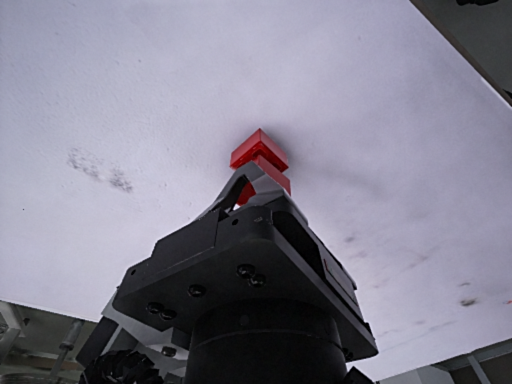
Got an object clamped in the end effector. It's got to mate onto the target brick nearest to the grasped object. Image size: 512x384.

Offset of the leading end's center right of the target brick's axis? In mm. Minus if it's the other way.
0

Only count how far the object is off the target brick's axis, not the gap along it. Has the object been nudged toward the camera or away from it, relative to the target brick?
Away from it

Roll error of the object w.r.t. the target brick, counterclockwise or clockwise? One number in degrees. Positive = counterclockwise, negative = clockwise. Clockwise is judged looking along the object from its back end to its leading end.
3

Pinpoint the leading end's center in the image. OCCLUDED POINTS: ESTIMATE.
(260, 179)

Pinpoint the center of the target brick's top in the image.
(259, 168)

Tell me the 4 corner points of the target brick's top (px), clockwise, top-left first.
(231, 168), (260, 143), (287, 169), (258, 190)

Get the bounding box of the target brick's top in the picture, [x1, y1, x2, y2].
[231, 143, 287, 190]

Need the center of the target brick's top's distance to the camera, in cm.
18.4 cm

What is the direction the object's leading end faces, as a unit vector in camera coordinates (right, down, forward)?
[0.06, -0.66, 0.74]

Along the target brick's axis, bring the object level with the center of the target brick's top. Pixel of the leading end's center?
(260, 176)
